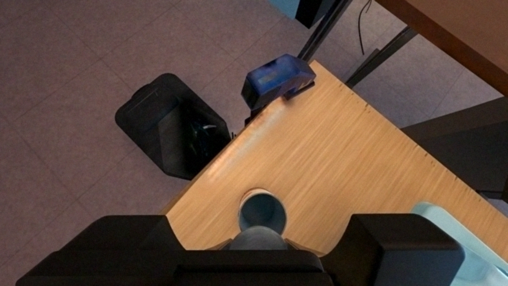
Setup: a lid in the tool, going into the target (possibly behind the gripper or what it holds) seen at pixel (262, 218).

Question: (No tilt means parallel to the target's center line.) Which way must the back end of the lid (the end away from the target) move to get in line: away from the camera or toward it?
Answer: Toward it

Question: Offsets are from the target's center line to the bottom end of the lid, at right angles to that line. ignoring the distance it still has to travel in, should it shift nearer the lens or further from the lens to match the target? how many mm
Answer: nearer the lens, 18.3 mm

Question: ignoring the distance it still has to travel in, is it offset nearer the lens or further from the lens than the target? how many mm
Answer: further from the lens, 18.3 mm

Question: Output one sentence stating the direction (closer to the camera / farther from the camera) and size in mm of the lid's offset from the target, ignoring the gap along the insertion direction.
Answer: The lid is 18.3 mm farther from the camera.

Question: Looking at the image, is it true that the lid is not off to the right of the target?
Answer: Yes

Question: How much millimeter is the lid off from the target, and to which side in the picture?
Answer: 10.7 mm to the left

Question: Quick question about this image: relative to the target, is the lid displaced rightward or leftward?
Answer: It's displaced leftward.

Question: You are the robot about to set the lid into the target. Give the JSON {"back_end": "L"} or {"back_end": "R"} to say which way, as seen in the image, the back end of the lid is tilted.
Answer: {"back_end": "L"}

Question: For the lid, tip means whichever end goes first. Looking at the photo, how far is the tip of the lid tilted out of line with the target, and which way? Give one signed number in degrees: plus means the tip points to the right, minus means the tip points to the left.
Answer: 8°
